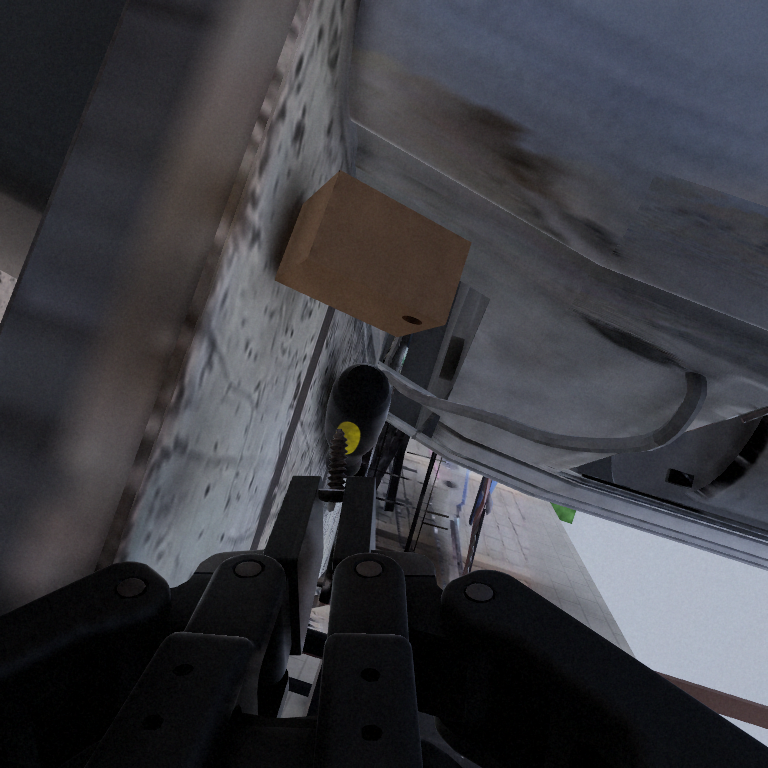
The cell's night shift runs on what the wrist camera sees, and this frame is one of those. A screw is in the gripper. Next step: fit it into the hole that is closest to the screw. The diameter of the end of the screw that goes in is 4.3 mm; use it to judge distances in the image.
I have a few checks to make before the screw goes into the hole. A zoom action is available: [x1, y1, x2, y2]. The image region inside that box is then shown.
[180, 140, 550, 510]
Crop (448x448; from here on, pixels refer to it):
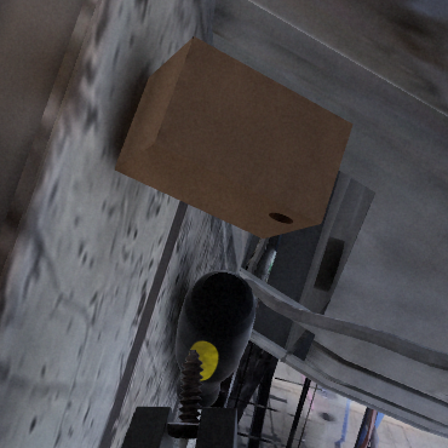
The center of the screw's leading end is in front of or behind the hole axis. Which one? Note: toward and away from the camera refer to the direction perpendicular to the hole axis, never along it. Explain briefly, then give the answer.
Leading end at [193, 349], hole at [281, 218]
Gap along the axis ≈ 31.3 mm
Pushed straight in, it lands at [243, 201]
Its miss has a component of 3.5 px toward the viewer
Scale that way ≈ 1.51 px/mm
Offset = 3.5 / 1.51 = 2.3 mm
Answer: in front
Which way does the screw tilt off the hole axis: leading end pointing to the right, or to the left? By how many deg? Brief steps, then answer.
Leading end at [193, 349]
10 mm back along its center line: [189, 402]
If it were straight, that would be at [176, 399]
The difference has a component of 13.8 px to the right
At about 5.28 px/mm, that's 13.8 / 5.28 = 2.6 mm
Its back end leans asin(2.6 / 10) = 15° that way, so its leading end points to the left
Answer: 15 degrees left
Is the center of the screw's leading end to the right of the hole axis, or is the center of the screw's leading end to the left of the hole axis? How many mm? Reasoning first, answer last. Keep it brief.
Leading end at [193, 349], hole at [281, 218]
Gap along the axis ≈ 31.3 mm
Pushed straight in, it lands at [243, 201]
Its miss has a component of 40.8 px to the left
Scale that way ≈ 4.98 px/mm
Offset = 40.8 / 4.98 = 8.2 mm
Answer: 8.2 mm left
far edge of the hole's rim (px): [279, 221]
